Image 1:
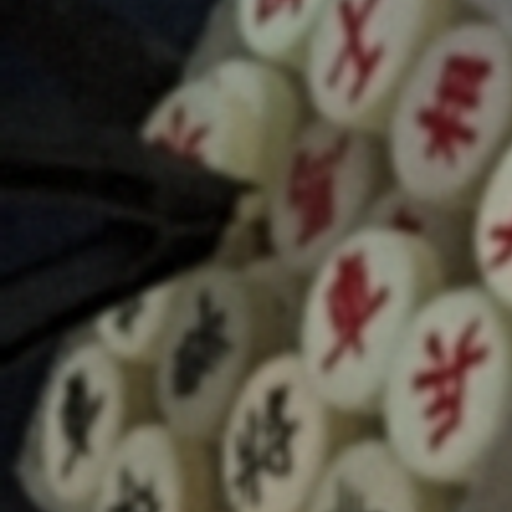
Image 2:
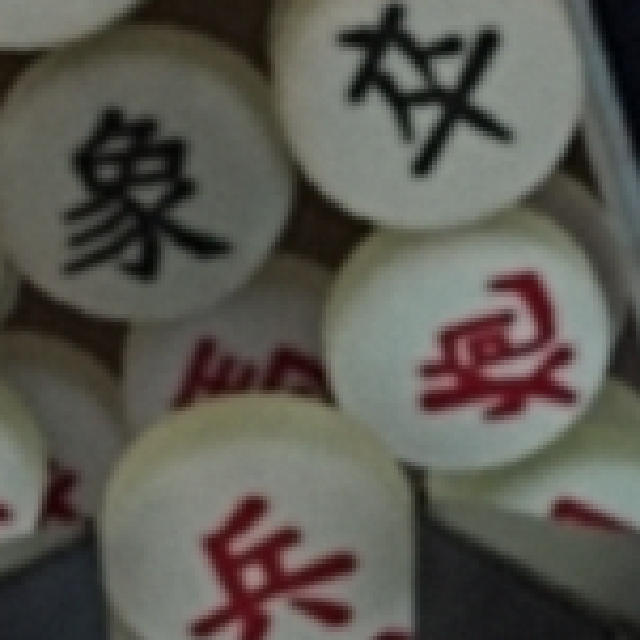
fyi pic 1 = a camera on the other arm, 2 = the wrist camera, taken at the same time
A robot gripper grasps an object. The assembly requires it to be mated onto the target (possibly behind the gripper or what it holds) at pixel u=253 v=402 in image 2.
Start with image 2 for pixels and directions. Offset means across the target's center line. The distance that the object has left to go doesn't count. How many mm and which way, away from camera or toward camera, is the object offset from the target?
2.7 mm toward the camera.

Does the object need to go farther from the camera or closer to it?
Farther from the camera, by 2.7 mm.

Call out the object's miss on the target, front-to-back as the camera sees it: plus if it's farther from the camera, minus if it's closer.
-2.7 mm
